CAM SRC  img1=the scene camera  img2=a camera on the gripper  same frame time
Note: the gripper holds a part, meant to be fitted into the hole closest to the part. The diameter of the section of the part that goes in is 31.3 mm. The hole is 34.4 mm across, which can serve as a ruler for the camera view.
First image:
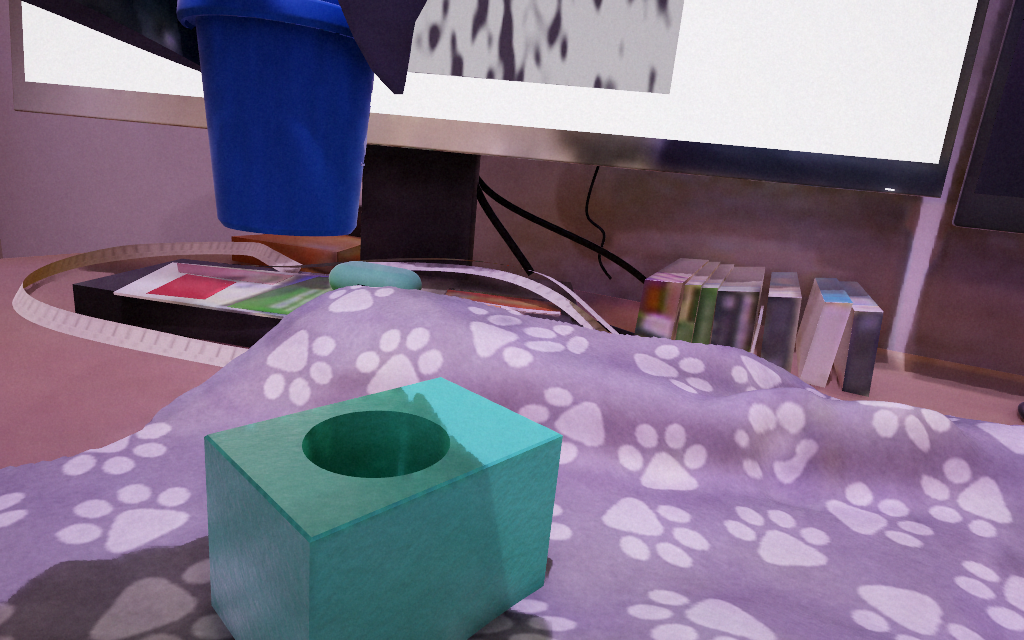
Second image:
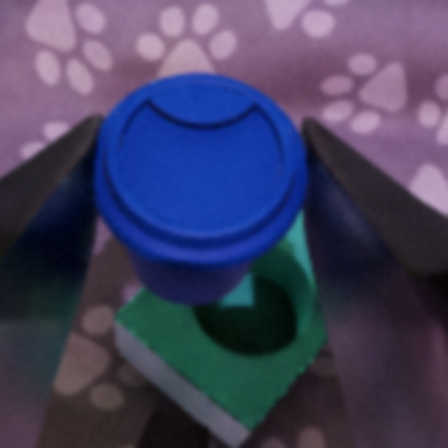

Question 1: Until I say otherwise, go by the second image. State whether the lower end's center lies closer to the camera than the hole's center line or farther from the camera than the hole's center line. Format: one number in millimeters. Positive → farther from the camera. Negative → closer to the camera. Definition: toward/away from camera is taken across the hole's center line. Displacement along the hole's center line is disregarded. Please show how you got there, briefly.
The second image: lower end at (190, 249), hole at (252, 296)
The first image: lower end at (289, 228), hole at (378, 440)
Let g be the gap along the axis, d the offset away from the second image's camera, and s the offset to the right in the second image
s ≈ -17.7 mm
In the second image it looks 5.1 mm out along the axis: 0.32 g + 0.94 d + 0.12 s = 5.1
In the first image it looks 43.8 mm out along the axis: 0.89 g + 0.4 d - 0.22 s = 43.8
Solving: g = 48.9 mm, d = -8.9 mm
=> -8.9
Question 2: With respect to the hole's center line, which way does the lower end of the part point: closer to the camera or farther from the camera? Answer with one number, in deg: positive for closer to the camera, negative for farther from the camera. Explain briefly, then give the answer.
Lower end at (190, 249)
30 mm back along its center line: (196, 188)
If it were straight, that would be at (196, 190)
The difference has a component of 2.3 px farther from the camera
At about 4.86 px/mm, that's 2.3 / 4.86 = 0.5 mm
Its upper end leans asin(0.5 / 30) = 1° that way, so its lower end points closer to the camera
=> 1
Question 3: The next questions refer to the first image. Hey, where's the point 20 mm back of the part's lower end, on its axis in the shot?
(290, 129)
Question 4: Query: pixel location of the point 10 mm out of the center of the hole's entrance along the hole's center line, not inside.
(379, 401)
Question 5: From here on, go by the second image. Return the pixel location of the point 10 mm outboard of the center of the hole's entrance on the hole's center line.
(256, 285)
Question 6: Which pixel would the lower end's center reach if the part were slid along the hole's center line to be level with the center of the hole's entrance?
(183, 311)
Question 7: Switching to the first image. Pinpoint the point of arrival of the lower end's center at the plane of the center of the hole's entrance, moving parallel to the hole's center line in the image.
(290, 439)
